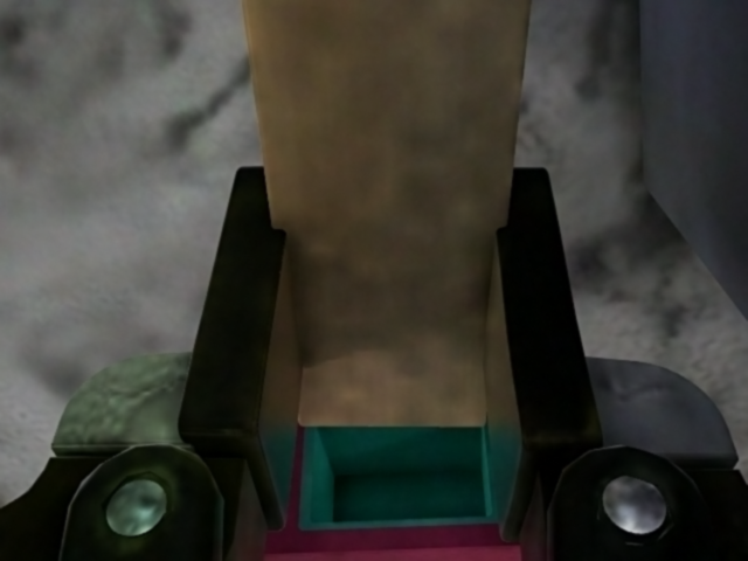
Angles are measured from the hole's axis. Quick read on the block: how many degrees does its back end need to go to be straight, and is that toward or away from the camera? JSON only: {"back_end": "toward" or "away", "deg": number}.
{"back_end": "toward", "deg": 11}
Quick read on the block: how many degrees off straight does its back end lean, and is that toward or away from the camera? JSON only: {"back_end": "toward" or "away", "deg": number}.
{"back_end": "away", "deg": 11}
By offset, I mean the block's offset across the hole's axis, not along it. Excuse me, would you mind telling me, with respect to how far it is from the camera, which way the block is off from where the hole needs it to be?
Too far from the camera
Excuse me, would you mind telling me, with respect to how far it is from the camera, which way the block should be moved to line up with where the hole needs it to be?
Nearer the camera
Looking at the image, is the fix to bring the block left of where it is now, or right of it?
The fix is to bring it left.
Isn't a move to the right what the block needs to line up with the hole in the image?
No
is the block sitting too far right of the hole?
yes
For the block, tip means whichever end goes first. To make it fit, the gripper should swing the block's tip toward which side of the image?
Right
